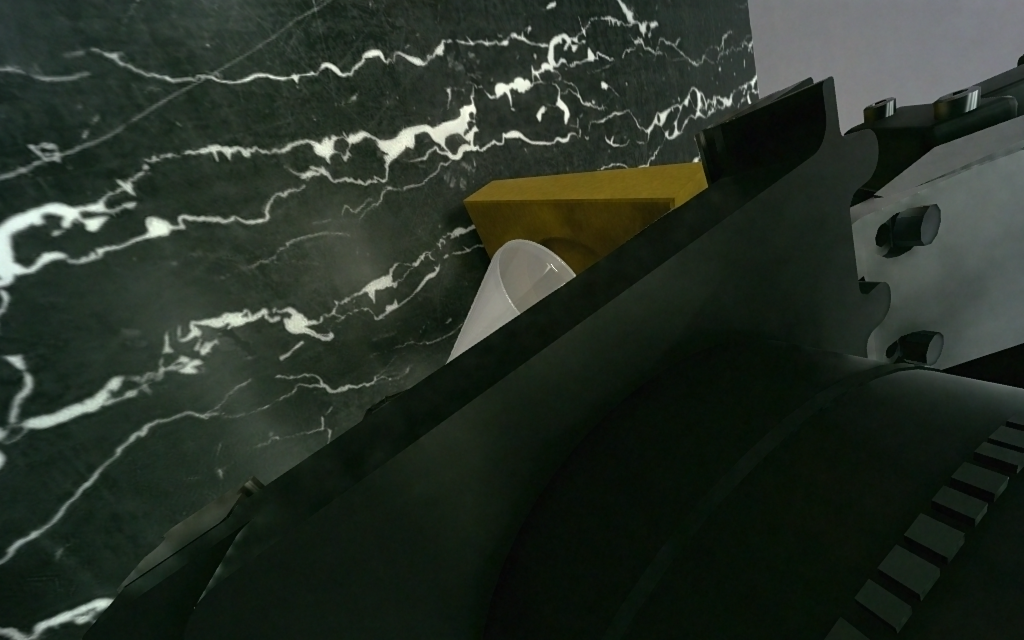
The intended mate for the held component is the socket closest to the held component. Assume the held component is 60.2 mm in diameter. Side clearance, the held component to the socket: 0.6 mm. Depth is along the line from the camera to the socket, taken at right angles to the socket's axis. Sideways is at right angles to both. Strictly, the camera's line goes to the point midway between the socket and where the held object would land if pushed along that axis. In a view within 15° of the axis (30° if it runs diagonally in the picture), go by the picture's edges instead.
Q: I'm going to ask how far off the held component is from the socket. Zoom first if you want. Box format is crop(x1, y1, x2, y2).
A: crop(420, 140, 670, 390)
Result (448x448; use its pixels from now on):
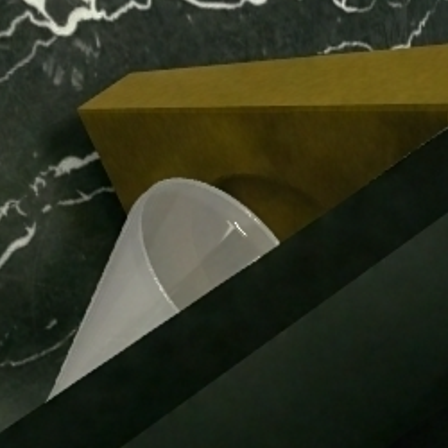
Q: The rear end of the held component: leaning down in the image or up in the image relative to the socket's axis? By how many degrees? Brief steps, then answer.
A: Leading end at [218, 280]
10 mm back along its center line: [192, 301]
If it were straight, that would be at [193, 303]
The difference has a component of 1.5 px up in the image
At about 3.82 px/mm, that's 1.5 / 3.82 = 0.4 mm
Its rear end leans asin(0.4 / 10) = 2° that way, so its leading end points down in the image
Answer: Up, 2°
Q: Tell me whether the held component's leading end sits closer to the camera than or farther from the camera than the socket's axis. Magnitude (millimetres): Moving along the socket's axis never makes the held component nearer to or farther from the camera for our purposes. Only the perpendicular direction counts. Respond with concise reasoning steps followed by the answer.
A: Leading end at [218, 280], socket at [283, 283]
Gap along the axis ≈ 5.0 mm
Pushed straight in, it lands at [229, 269]
Its miss has a component of 28.3 px farther from the camera
Scale that way ≈ 2.05 px/mm
Offset = 28.3 / 2.05 = 13.8 mm
Answer: Farther, 13.8 mm
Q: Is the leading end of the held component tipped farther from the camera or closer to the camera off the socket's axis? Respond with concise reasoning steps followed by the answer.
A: If it were straight, the held component would be seen about 61° from end-on
It's seen about 58° from end-on
Its rear end leans 61 - 58 = 3° closer to the camera, so its leading end points farther from the camera
Answer: Farther
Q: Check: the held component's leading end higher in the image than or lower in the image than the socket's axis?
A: Higher
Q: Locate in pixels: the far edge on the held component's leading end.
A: [184, 317]
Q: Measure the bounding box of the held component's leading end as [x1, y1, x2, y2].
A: [139, 177, 313, 367]
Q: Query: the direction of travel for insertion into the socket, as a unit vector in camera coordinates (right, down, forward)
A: [0.68, -0.63, 0.37]
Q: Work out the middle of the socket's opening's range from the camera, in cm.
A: 14.2 cm
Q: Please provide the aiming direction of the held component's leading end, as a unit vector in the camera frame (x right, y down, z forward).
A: [0.69, -0.59, 0.42]
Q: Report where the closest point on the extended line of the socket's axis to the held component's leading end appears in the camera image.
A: [271, 295]
